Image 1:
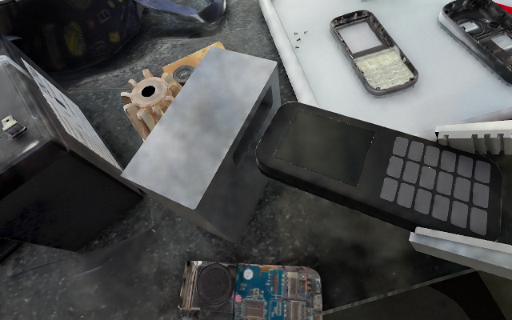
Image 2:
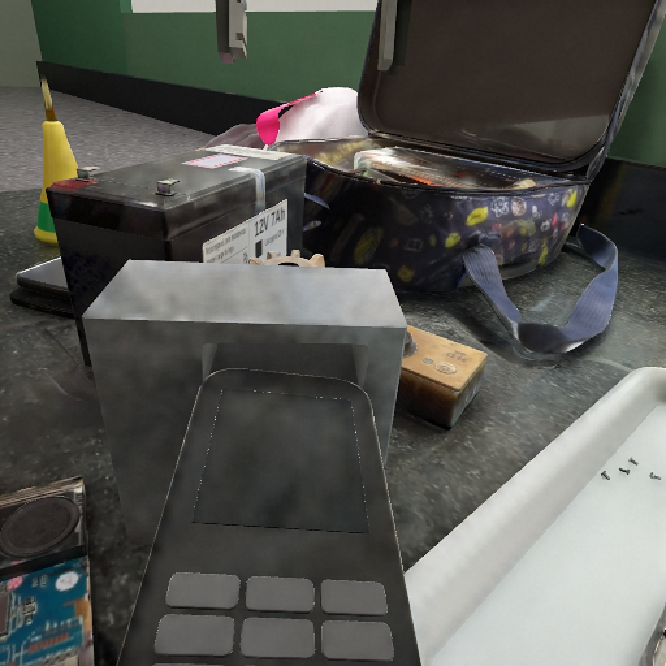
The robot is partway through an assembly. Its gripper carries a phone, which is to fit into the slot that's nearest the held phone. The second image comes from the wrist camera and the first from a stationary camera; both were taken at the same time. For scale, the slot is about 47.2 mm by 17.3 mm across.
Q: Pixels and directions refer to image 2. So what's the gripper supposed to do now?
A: Roll the phone 6.7° counterclockwise, as seen from its back end. Shift the phone 0.003 m toward the camera. Then push it straight in.
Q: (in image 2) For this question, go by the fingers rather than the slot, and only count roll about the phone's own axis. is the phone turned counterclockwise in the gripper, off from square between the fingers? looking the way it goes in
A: no
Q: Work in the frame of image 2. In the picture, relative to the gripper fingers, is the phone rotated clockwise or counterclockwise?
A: It's rotated clockwise.
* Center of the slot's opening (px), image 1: [254, 126]
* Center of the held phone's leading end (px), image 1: [267, 133]
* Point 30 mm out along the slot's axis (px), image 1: [308, 144]
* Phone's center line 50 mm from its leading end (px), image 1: [362, 164]
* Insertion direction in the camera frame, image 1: [-0.89, -0.33, 0.30]
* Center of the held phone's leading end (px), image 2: [285, 391]
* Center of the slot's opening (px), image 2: [285, 367]
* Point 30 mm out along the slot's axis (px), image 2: [282, 438]
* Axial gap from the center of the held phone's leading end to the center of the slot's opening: 0.007 m
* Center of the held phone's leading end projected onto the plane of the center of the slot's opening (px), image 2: [286, 376]
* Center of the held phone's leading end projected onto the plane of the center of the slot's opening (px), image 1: [255, 129]
